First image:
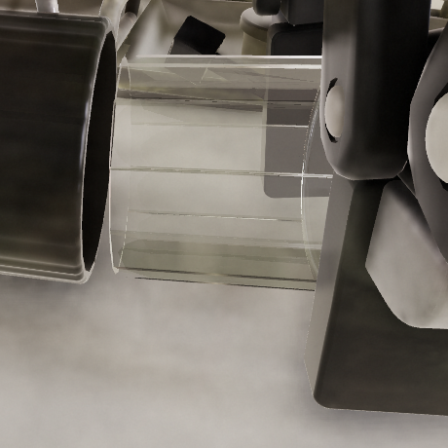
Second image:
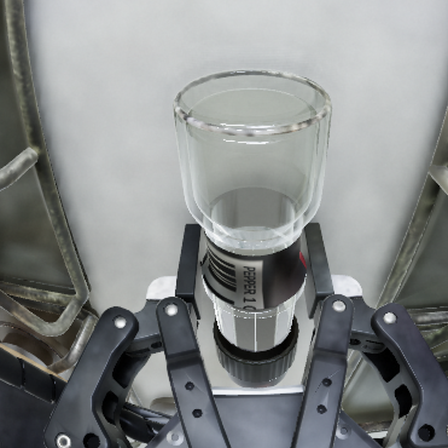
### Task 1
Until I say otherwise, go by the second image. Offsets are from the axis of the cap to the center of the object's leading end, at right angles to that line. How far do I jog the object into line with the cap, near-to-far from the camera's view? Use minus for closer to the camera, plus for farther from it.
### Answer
-2.3 mm
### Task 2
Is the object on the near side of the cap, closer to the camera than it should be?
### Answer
No
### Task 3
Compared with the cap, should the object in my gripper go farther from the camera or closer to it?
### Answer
It should go closer to the camera.
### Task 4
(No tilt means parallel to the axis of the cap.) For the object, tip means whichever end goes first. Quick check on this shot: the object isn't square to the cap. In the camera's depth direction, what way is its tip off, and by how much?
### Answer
Away from the camera, 4°
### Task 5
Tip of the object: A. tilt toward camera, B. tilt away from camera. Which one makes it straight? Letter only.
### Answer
A
